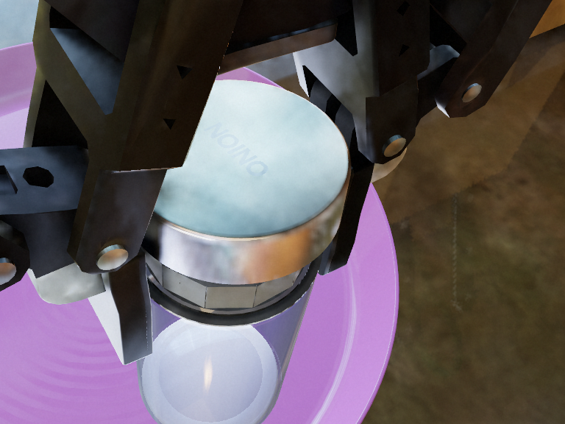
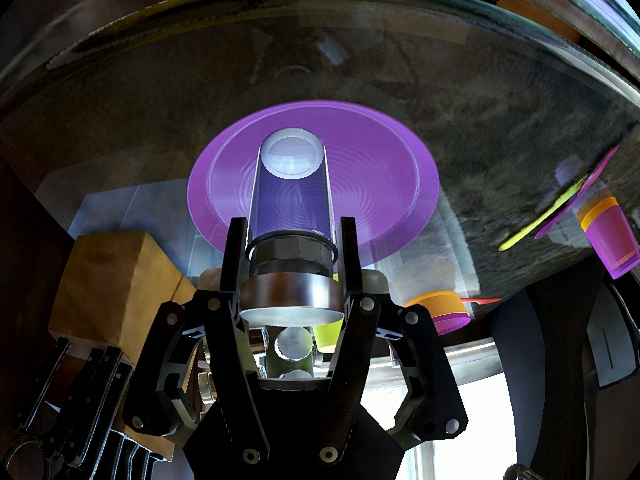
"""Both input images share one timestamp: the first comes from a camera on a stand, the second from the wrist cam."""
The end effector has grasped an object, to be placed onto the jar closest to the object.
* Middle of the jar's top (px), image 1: (228, 209)
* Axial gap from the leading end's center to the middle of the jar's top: 7 mm
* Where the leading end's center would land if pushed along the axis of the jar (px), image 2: (291, 276)
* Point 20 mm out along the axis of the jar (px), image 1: (235, 147)
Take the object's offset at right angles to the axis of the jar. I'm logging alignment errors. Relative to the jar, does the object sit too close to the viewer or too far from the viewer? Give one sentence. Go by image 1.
It sits too close to the viewer.
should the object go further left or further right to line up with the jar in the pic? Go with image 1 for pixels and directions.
further left
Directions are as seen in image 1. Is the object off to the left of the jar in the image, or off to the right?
It's off to the right.
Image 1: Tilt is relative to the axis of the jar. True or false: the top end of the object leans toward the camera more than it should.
False
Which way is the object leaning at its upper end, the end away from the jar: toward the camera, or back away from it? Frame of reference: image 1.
Back away from it
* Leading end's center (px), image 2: (292, 290)
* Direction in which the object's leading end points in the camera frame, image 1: [-0.09, 0.66, 0.74]
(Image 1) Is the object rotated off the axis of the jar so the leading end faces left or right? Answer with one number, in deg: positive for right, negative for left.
2.4
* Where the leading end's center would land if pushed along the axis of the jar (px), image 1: (231, 215)
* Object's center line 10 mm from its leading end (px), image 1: (236, 160)
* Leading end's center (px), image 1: (234, 196)
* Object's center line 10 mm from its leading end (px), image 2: (291, 313)
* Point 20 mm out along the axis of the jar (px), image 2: (292, 321)
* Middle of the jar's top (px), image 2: (291, 278)
